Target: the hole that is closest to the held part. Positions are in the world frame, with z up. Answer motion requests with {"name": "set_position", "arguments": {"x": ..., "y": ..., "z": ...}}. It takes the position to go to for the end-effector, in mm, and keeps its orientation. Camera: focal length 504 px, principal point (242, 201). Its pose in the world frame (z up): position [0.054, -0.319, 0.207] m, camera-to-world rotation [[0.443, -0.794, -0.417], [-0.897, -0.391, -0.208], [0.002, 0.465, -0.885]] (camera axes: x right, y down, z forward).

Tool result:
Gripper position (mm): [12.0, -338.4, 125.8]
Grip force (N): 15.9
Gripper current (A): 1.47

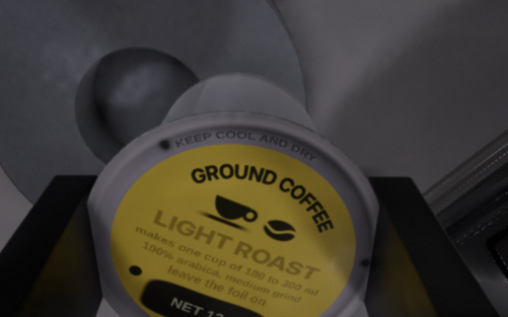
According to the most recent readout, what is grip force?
15.9 N

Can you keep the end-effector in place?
{"name": "set_position", "arguments": {"x": 12.0, "y": -338.4, "z": 125.8}}

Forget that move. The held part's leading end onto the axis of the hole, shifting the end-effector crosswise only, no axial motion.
{"name": "set_position", "arguments": {"x": -2.8, "y": -313.9, "z": 125.8}}
